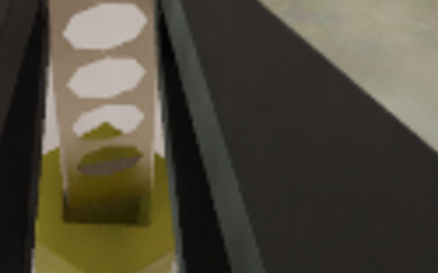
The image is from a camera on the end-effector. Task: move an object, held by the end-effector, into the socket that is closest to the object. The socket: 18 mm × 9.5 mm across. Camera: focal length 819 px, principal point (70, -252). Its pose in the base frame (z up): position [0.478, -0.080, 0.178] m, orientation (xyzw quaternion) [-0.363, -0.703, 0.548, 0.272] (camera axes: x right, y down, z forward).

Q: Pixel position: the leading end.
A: (106, 182)

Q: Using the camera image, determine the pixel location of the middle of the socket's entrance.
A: (106, 198)

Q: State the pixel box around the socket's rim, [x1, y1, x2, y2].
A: [60, 172, 152, 226]

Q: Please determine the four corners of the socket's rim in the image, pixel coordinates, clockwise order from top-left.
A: (62, 172), (150, 176), (152, 226), (60, 222)

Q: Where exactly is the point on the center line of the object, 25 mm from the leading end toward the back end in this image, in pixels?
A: (103, 120)

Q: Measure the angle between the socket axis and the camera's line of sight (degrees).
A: 22

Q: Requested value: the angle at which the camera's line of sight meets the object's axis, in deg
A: 23

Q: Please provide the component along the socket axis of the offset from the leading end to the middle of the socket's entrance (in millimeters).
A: 3

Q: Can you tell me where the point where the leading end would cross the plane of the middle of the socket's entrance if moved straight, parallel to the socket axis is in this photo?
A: (105, 189)

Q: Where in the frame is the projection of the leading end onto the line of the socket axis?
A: (107, 191)

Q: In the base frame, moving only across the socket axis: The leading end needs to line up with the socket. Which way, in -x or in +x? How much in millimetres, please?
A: 1 mm +x

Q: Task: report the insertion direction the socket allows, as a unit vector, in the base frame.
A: [-0.32, -0.29, -0.90]

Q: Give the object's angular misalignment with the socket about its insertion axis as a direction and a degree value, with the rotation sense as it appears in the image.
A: anticlockwise 11 deg

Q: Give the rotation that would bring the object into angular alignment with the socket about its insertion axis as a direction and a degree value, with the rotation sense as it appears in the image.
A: clockwise 11 deg

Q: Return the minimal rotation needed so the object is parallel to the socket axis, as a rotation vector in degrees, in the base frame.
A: [-4, -2, 2]

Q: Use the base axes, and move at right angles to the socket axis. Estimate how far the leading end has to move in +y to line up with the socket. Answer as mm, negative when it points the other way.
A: 1

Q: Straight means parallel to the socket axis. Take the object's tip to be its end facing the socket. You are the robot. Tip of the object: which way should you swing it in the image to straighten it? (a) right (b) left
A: b

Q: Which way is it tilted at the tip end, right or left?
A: right

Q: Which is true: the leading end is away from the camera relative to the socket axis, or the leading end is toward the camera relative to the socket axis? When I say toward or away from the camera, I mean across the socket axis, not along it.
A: Away

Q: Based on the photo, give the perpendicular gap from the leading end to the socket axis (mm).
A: 2
